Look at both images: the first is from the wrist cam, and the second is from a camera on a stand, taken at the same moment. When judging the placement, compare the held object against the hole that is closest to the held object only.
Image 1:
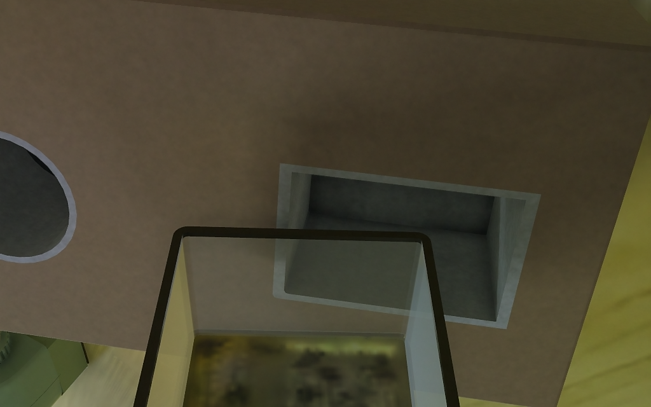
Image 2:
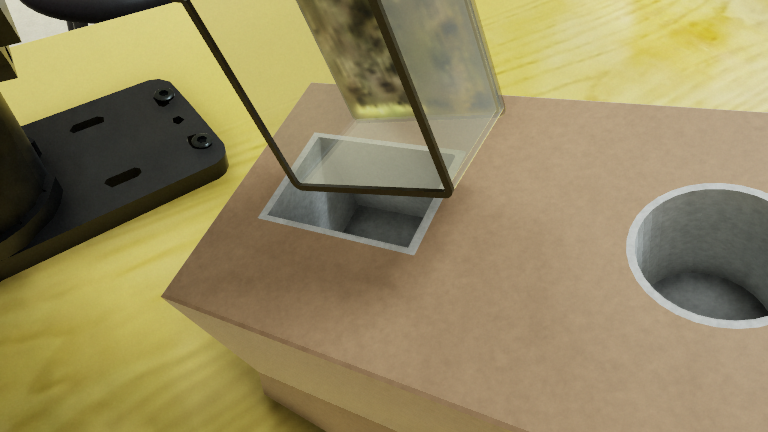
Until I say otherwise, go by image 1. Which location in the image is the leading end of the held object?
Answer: (299,284)
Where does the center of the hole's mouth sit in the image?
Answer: (396,249)
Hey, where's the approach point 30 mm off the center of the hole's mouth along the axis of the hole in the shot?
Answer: (387,356)
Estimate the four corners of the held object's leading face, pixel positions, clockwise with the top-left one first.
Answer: (174,223), (426,230), (407,336), (188,331)
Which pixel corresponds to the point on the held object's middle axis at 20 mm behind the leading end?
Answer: (296,377)
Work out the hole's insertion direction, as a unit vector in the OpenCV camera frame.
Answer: [0.13, -0.50, 0.86]
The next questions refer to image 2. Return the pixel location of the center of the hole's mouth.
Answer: (358,185)
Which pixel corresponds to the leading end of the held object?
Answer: (399,155)
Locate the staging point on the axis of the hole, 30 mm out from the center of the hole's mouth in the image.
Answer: (308,98)
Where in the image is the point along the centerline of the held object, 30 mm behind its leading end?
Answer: (343,30)
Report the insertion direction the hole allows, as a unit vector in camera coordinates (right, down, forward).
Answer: [0.32, 0.59, 0.74]
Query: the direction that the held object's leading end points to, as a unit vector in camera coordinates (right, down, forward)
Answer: [0.37, 0.73, 0.58]
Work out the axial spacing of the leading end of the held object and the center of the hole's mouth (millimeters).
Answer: 13.8 mm
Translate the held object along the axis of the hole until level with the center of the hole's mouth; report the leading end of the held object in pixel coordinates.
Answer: (416,193)
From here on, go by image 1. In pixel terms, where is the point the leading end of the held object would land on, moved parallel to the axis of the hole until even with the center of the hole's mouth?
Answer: (311,241)
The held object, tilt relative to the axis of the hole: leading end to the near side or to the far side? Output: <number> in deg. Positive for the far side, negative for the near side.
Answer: -9
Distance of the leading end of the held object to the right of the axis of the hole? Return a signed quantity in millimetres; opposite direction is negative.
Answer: -16.5
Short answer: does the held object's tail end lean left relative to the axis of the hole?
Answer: no
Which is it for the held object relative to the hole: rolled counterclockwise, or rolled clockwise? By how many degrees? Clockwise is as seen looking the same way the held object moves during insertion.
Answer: counterclockwise, 1 degree
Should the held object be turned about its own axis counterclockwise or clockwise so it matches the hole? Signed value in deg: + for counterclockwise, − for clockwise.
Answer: -1
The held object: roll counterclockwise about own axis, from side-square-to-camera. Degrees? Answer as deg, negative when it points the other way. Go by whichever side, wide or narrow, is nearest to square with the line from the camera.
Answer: 0
